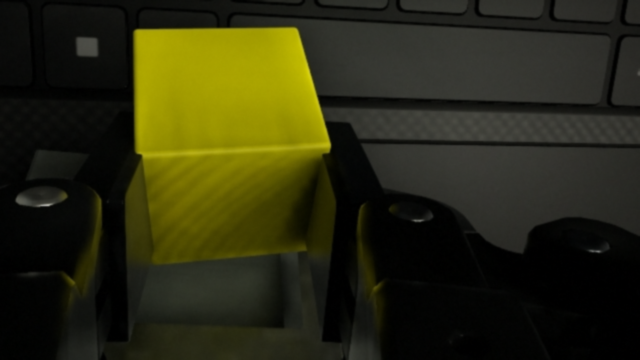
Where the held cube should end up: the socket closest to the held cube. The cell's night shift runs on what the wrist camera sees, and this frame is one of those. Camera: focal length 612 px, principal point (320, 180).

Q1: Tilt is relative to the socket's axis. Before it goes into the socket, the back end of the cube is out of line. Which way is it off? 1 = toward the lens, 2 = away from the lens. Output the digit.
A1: 1
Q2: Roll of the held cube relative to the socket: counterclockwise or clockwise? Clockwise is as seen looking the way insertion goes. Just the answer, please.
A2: Counterclockwise
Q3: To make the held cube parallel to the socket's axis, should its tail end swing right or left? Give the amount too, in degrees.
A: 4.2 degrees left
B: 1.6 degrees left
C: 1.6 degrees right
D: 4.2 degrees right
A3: D
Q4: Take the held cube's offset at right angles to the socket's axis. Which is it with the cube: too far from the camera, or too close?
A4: Too far from the camera, 11.8 mm.
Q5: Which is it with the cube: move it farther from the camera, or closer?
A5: Move it closer to the camera, 11.8 mm.
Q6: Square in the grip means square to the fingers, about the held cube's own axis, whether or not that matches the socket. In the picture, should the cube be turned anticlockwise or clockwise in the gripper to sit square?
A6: clockwise
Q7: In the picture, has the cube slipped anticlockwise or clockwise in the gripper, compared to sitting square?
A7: anticlockwise
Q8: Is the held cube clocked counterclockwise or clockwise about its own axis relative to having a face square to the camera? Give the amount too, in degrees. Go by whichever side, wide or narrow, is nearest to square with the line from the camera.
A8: Counterclockwise, 6.7 degrees
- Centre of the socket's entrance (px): (219, 252)
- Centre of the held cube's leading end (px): (224, 194)
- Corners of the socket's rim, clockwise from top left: (146, 186), (293, 197), (303, 328), (124, 322)
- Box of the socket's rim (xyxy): [124, 186, 303, 328]
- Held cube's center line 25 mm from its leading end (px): (226, 100)
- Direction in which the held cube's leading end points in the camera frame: [-0.13, 0.65, 0.75]
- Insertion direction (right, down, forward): [-0.20, 0.71, 0.68]
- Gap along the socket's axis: 3.5 mm
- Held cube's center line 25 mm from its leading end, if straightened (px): (238, 93)
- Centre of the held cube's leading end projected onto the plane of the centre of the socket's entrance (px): (222, 206)
